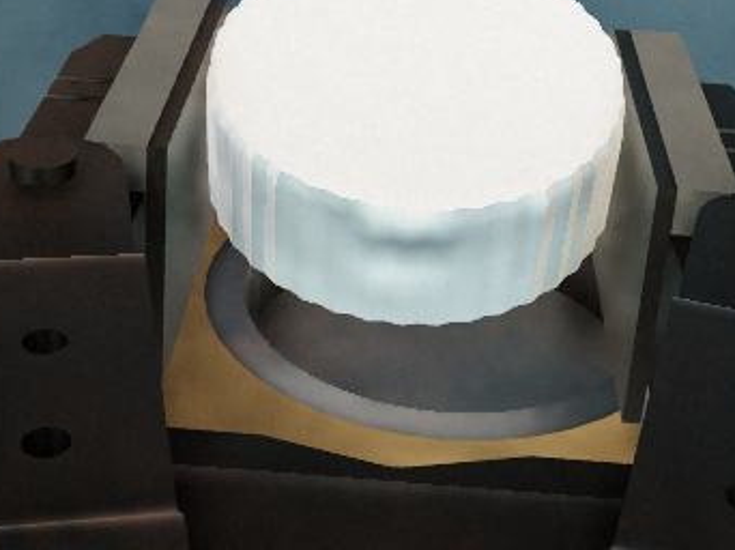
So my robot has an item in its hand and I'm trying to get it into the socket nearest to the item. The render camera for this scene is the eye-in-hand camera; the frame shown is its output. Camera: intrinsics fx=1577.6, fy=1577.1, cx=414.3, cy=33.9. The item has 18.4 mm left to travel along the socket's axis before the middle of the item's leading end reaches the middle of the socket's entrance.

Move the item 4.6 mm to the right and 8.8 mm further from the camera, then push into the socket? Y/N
No. Swing the item's back end 16° further from the camera, pivoting on its leading end. Then make that move, and push it straight in.

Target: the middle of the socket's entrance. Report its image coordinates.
(444, 292)

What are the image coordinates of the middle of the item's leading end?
(409, 173)

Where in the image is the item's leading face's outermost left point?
(209, 154)

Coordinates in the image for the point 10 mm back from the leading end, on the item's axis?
(416, 95)

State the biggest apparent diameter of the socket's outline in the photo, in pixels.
401 px

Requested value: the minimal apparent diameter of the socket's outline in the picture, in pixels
214 px

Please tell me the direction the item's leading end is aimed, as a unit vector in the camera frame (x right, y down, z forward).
[-0.06, 0.78, 0.62]

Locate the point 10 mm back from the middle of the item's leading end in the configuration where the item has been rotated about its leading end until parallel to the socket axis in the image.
(417, 79)

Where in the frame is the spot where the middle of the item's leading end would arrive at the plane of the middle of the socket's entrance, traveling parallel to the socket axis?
(396, 333)

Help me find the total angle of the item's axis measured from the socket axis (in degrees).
16°
